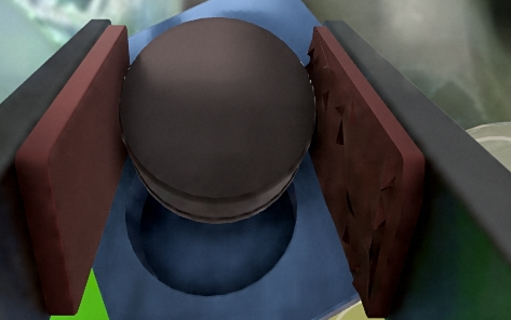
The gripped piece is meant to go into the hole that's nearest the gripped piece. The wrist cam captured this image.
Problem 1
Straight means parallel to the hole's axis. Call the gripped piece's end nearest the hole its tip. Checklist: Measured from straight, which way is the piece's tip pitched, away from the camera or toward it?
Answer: The tip is pitched 9° away from the camera.

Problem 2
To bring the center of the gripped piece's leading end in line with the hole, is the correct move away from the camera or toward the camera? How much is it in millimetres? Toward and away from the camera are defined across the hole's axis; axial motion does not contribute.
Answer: toward, 10 mm

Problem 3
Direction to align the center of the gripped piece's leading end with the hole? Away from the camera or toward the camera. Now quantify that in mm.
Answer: toward, 10 mm

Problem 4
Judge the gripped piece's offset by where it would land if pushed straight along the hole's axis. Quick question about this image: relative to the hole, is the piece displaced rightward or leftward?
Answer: It's displaced rightward.

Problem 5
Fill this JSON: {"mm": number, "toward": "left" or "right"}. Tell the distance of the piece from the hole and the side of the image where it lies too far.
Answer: {"mm": 5, "toward": "right"}
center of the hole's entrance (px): (209, 203)
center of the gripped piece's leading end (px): (216, 137)
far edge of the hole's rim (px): (188, 130)
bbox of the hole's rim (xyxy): [125, 127, 296, 295]
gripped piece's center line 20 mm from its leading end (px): (217, 98)
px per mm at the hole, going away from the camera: 4.9
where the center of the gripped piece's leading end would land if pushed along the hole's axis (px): (219, 150)
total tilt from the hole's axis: 10 deg
